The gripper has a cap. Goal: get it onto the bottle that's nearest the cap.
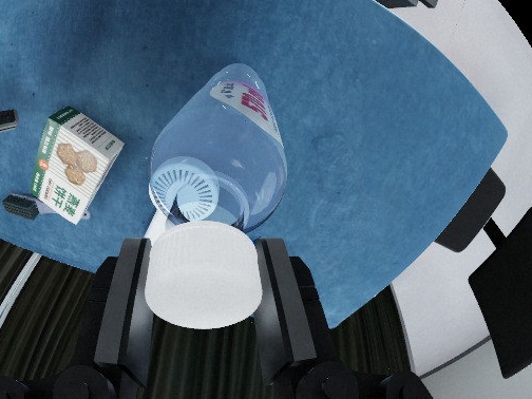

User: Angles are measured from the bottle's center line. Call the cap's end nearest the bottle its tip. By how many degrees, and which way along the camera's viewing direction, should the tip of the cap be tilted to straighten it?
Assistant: 2.6° toward the camera
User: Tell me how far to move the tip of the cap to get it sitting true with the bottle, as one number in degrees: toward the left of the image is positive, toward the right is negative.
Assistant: -8.4°
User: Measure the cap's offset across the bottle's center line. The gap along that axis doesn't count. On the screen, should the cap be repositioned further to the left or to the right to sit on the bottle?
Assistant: It should be repositioned further to the left.
